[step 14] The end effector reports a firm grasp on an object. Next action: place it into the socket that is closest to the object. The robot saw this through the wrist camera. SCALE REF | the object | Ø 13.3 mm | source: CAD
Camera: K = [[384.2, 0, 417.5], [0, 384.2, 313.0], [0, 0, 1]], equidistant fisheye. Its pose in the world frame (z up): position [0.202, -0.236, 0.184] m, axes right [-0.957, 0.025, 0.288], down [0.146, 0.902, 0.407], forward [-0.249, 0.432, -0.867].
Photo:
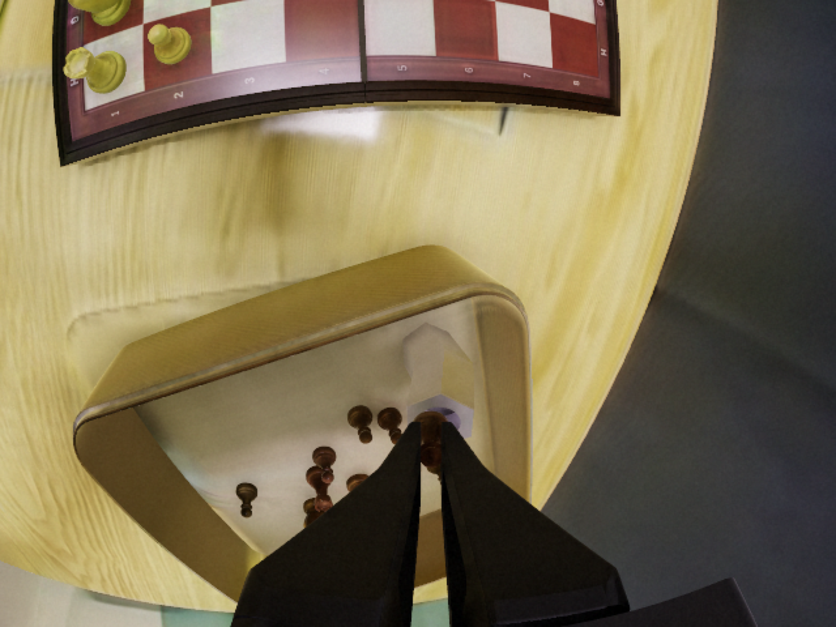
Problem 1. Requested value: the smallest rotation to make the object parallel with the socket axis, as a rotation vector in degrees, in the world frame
[-11, 4, 4]
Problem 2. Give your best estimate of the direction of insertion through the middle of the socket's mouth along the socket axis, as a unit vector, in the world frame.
[-0.39, -0.04, -0.92]
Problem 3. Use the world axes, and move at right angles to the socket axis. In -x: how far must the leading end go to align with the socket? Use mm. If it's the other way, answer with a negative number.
2.4
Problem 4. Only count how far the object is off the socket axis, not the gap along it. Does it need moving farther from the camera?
Yes.
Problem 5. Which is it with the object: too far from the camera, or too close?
Too close to the camera, 7.8 mm.
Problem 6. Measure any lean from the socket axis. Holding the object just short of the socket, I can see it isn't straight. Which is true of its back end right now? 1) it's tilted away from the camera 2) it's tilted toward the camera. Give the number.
2
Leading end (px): [430, 426]
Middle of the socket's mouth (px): [439, 422]
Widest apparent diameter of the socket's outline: 42 px
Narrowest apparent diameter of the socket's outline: 29 px
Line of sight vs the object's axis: 33°
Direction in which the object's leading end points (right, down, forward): [0.03, -0.27, 0.96]
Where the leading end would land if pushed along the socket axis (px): [432, 406]
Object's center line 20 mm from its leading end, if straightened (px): [425, 472]
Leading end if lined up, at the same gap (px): [437, 442]
